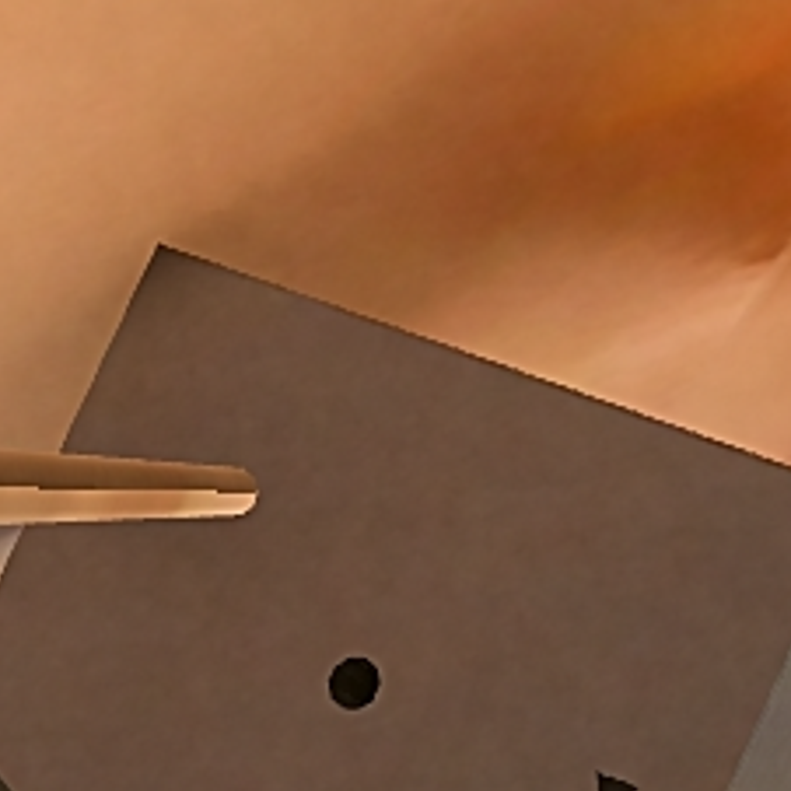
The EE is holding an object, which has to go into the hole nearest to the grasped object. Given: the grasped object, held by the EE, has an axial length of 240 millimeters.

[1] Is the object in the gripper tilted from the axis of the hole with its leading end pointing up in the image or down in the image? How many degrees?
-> Up, 18°
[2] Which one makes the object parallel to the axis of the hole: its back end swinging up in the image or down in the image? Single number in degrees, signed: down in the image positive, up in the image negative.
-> -18
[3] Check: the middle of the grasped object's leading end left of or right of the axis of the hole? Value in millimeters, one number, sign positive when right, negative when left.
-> 2.2
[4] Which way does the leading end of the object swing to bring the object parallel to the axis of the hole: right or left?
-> Right
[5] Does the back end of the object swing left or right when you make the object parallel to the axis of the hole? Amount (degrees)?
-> Left, 10°
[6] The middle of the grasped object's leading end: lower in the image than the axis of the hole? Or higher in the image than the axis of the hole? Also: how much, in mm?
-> Higher, 8.1 mm
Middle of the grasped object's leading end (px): (234,491)
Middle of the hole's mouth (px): (354,683)
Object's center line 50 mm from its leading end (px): (54,487)
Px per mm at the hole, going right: 10.1
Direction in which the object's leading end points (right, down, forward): [0.18, -0.08, 0.98]
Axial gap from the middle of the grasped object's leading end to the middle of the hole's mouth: 32.4 mm
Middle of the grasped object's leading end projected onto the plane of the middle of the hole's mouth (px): (376,597)
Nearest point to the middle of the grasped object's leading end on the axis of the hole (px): (208,587)
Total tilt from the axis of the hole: 21°
